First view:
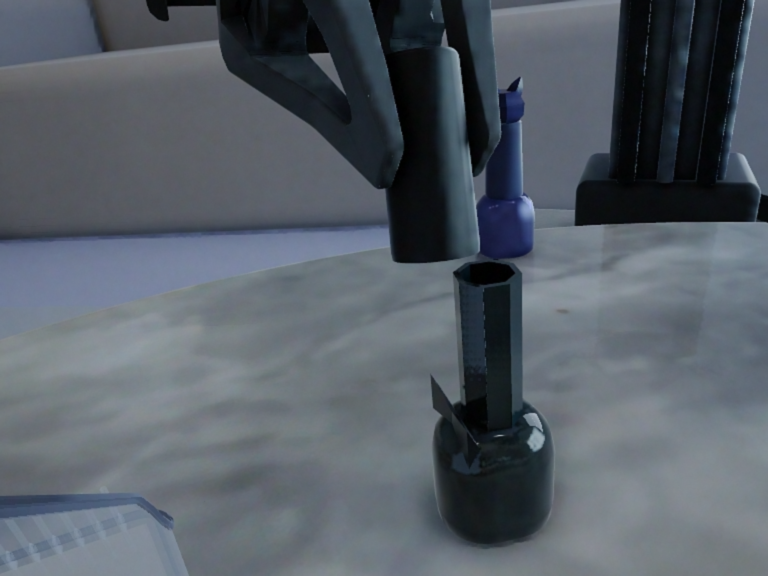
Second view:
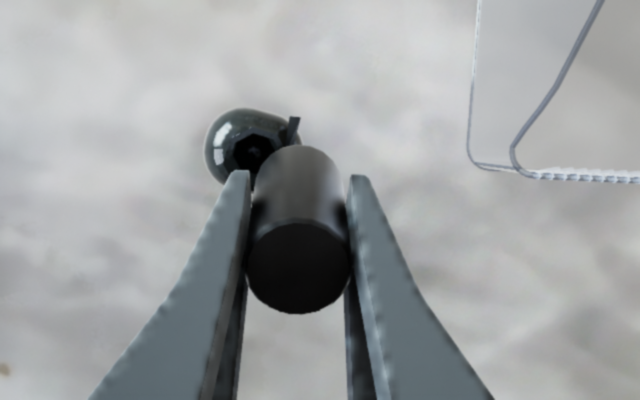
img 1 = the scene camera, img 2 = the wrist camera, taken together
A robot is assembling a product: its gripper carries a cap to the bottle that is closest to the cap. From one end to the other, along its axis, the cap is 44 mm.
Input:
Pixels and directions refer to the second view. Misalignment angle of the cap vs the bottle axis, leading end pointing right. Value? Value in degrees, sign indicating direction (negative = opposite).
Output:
4.8

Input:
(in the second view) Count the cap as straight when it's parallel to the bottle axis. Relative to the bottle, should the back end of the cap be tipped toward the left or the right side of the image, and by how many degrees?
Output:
Toward the right side, 4.8 degrees

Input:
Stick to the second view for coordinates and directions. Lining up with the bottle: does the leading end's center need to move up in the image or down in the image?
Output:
Up

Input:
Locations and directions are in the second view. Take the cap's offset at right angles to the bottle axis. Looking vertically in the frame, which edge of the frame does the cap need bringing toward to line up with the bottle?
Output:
The top edge

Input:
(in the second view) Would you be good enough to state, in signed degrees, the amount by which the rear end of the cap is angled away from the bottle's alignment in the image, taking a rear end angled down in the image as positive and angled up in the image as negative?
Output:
+13.6°
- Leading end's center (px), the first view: [435, 255]
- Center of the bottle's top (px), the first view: [486, 272]
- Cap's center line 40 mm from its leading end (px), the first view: [417, 75]
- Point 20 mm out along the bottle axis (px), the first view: [484, 189]
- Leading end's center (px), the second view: [299, 186]
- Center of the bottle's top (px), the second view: [256, 160]
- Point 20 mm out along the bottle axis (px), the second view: [257, 164]
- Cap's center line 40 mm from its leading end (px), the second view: [298, 259]
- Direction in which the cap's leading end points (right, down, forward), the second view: [-0.03, -0.34, 0.94]
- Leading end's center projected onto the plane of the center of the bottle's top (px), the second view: [297, 184]
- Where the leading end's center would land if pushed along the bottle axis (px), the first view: [436, 274]

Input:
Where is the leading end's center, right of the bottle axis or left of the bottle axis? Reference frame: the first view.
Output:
Left

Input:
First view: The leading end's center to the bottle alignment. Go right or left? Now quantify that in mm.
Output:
Right, 11.7 mm
